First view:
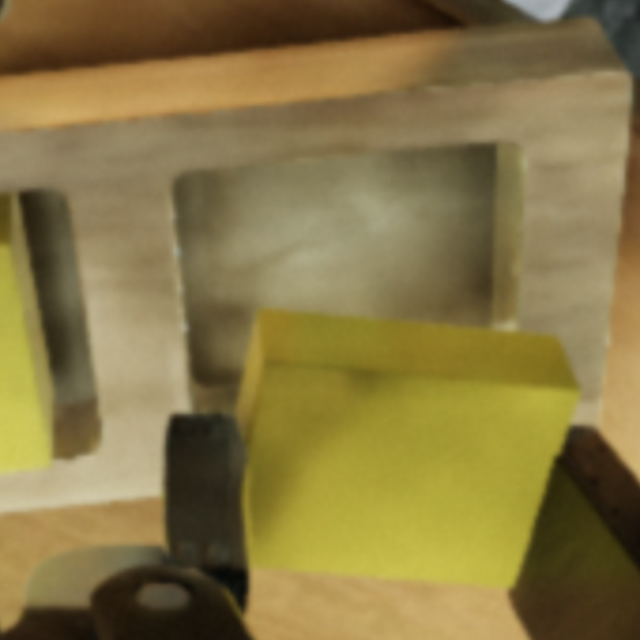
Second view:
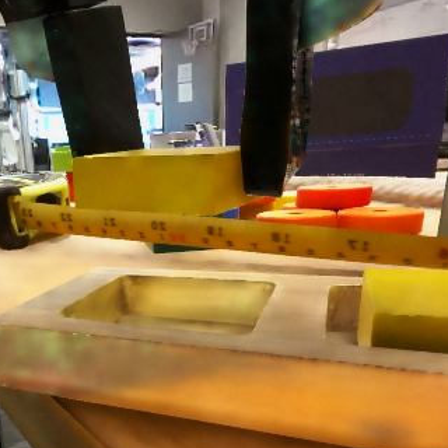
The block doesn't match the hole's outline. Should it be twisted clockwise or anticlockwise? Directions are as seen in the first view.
anticlockwise
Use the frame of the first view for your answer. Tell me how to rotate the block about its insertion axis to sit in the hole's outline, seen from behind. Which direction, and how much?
Counterclockwise, 12 degrees
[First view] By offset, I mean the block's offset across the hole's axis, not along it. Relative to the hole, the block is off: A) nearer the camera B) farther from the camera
B
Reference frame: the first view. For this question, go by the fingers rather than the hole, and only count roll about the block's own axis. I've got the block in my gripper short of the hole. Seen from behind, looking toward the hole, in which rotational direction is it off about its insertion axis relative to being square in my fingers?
Clockwise
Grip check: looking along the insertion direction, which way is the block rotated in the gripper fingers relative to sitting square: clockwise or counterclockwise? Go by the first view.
Clockwise
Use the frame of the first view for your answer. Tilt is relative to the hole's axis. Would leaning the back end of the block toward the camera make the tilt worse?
Yes
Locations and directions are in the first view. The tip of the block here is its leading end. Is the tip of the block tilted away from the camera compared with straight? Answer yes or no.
yes
